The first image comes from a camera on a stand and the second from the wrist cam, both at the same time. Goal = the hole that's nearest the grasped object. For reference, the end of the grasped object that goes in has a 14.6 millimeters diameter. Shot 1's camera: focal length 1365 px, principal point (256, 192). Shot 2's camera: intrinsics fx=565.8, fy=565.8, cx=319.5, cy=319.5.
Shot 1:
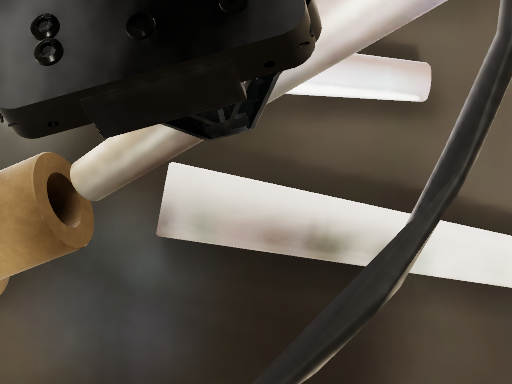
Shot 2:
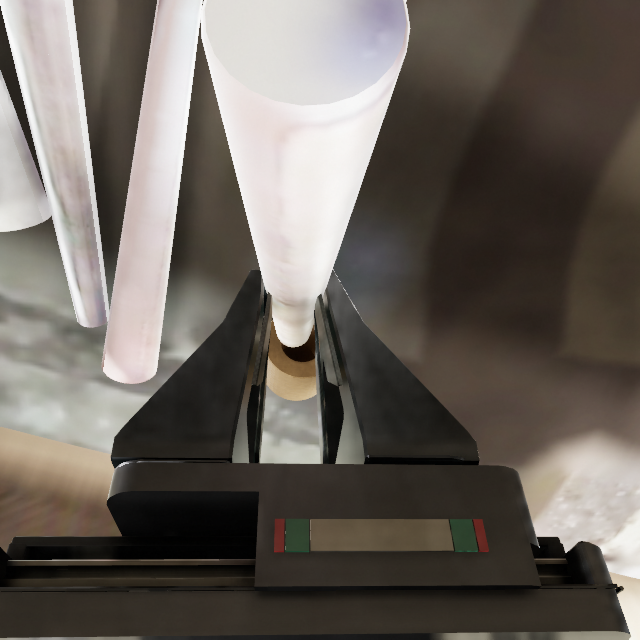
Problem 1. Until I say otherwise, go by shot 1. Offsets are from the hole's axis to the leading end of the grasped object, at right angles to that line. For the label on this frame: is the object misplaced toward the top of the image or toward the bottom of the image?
Top

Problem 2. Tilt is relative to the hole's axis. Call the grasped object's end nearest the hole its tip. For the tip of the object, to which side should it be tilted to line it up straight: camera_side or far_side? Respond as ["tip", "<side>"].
["tip", "camera_side"]

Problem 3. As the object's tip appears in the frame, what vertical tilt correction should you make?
Tip tilted up

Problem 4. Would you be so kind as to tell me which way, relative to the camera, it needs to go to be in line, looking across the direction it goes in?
Toward the camera
